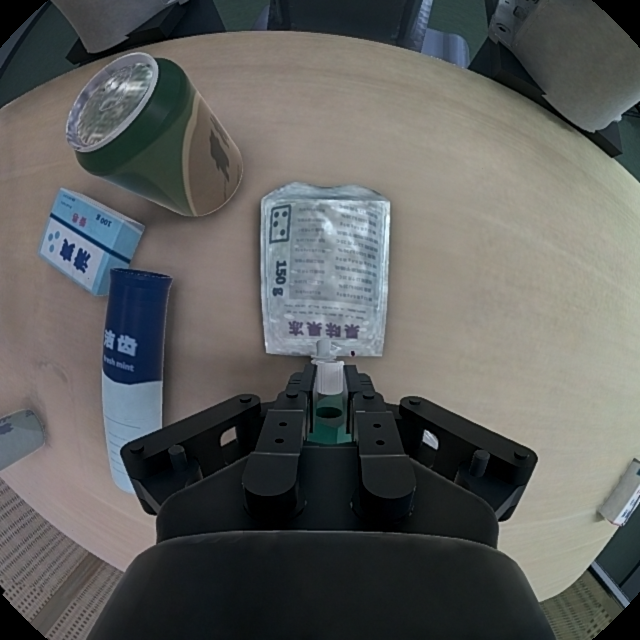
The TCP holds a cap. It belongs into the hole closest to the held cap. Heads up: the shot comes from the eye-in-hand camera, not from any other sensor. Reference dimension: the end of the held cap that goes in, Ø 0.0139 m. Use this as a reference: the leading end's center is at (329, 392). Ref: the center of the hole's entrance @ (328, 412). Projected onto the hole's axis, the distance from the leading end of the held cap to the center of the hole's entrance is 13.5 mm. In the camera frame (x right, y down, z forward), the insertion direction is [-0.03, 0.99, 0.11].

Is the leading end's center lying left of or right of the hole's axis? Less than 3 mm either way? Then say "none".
none
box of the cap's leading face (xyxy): [316, 390, 342, 395]
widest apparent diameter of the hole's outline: 29 px
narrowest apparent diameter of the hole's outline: 12 px
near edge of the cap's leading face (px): (329, 395)
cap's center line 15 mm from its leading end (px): (330, 365)
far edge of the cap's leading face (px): (329, 390)
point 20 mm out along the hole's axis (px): (329, 379)
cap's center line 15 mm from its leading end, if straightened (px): (330, 366)
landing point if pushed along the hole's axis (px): (328, 414)
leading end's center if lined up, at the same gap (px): (329, 390)
